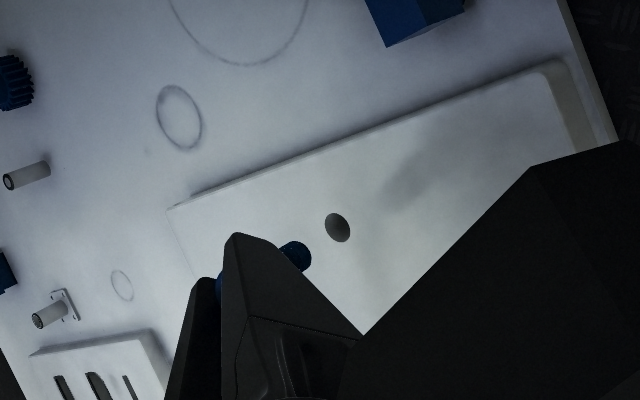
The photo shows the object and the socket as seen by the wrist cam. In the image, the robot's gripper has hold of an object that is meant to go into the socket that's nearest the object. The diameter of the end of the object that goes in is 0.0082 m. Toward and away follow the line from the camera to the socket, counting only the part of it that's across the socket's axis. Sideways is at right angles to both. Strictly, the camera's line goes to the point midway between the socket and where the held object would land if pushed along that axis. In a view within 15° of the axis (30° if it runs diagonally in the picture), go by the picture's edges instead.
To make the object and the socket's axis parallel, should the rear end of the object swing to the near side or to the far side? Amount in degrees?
Far side, 14.3 deg
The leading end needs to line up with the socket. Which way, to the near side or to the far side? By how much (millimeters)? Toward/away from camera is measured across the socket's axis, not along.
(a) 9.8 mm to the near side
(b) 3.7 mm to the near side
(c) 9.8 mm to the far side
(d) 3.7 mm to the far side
c
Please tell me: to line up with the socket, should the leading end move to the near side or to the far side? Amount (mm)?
Far side, 9.8 mm
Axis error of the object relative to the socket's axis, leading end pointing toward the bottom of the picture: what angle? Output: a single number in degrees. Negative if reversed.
0.4
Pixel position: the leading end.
[297, 255]
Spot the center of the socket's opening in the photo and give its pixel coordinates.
[337, 227]
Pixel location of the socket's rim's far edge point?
[327, 233]
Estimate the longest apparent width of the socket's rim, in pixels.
31 px
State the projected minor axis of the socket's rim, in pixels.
22 px
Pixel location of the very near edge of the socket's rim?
[346, 221]
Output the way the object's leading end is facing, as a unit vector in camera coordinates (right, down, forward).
[0.44, -0.23, 0.87]
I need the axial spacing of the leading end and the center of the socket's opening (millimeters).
27.7 mm
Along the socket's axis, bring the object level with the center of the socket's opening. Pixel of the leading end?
[358, 215]
